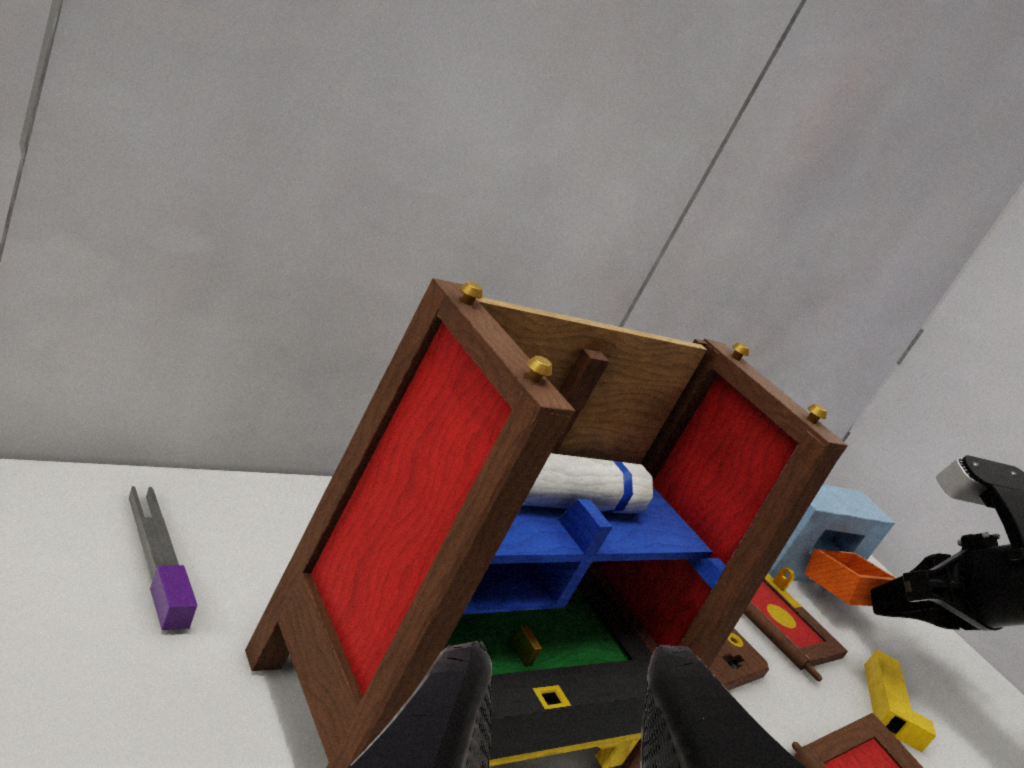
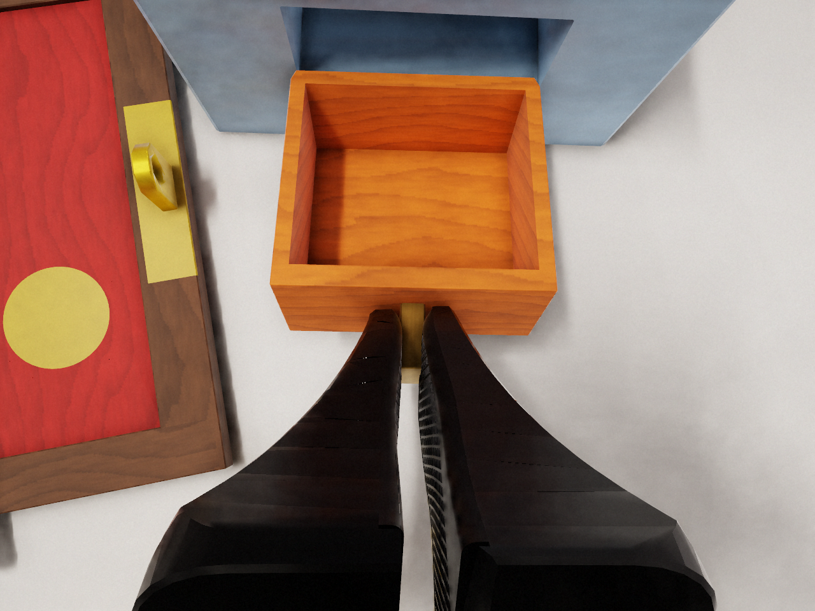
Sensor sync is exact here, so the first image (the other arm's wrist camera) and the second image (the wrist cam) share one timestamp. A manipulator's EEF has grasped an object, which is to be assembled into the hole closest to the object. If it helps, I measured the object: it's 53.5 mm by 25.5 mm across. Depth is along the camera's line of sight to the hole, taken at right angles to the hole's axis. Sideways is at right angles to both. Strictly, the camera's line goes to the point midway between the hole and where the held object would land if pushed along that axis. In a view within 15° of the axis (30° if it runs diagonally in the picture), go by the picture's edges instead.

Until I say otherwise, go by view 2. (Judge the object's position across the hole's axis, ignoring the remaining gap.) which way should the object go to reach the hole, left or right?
right
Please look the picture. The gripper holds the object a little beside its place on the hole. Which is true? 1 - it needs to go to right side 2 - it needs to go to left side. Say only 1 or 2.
1
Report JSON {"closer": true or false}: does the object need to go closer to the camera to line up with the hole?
{"closer": true}
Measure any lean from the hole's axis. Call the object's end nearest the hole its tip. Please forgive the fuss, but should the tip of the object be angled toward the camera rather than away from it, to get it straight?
Yes
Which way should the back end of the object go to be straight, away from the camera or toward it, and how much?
Away from the camera, 14 degrees.
